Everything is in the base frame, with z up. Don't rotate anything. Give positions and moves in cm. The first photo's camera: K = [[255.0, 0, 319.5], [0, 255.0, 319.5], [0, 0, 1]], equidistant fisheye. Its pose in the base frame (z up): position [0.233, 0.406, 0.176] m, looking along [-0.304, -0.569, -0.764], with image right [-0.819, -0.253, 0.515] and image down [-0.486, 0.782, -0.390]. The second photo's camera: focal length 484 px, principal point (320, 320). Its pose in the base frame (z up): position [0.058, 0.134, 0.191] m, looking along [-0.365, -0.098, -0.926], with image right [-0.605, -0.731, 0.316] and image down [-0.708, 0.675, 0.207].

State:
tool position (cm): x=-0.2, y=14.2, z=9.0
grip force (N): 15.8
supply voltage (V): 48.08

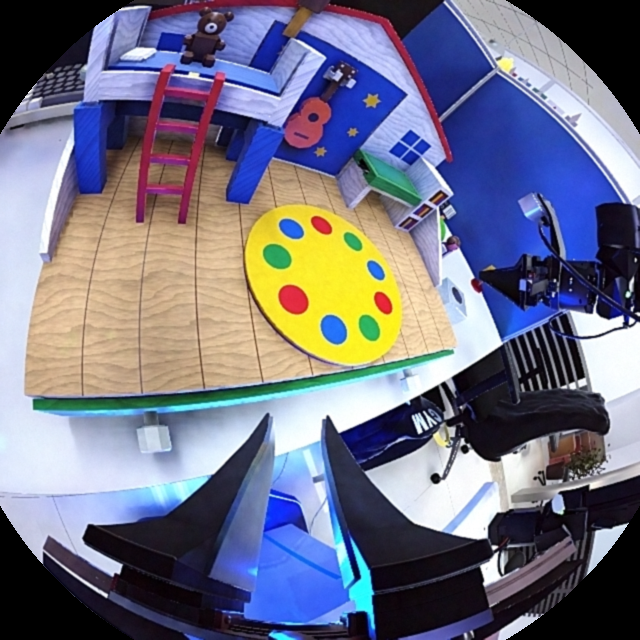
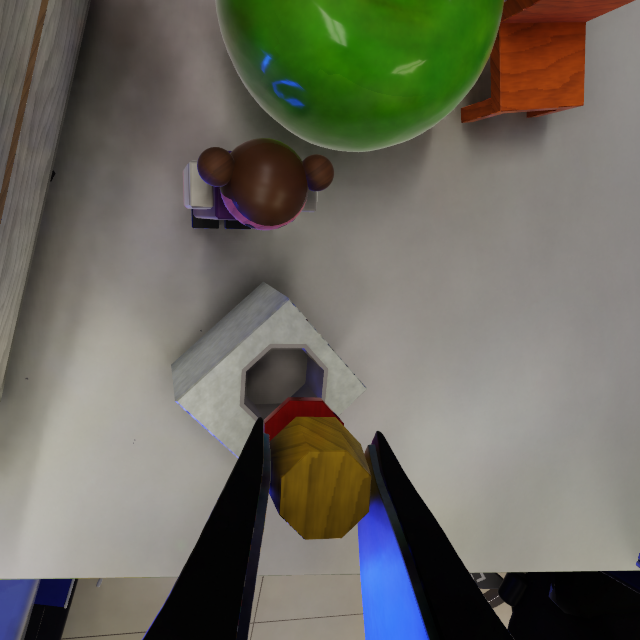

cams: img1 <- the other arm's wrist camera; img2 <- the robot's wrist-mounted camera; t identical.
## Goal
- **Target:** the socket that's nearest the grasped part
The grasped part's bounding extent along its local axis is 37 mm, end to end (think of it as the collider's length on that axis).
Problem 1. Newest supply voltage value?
48.08 V
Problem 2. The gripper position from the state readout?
x=-0.2, y=14.2, z=9.0
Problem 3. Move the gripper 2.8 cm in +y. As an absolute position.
x=-0.2, y=17.0, z=9.0
